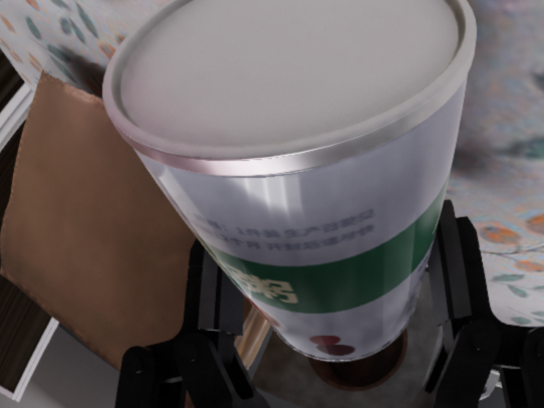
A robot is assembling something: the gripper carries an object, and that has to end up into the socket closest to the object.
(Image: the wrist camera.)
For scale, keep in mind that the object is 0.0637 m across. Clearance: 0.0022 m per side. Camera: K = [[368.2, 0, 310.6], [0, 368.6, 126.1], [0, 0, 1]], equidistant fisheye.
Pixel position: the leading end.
(339, 286)
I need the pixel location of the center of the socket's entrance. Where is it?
(355, 341)
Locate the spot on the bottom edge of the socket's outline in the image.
(357, 387)
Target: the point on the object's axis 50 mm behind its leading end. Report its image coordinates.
(326, 226)
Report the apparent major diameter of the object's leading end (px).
155 px
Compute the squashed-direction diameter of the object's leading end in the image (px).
139 px
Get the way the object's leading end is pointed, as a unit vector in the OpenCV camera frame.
[0.15, 0.72, 0.68]
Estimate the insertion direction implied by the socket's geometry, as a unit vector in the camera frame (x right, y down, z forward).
[0.36, 0.63, 0.69]
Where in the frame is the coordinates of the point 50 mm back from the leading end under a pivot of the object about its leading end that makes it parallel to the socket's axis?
(290, 240)
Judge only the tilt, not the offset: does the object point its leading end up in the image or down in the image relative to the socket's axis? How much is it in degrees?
down, 4 deg
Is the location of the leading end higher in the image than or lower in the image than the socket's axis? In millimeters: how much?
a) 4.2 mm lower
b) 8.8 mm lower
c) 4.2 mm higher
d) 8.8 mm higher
c
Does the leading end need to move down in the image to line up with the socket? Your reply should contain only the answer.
yes
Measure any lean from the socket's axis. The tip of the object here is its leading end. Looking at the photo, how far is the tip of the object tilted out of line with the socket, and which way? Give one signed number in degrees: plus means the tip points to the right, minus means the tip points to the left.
-12°
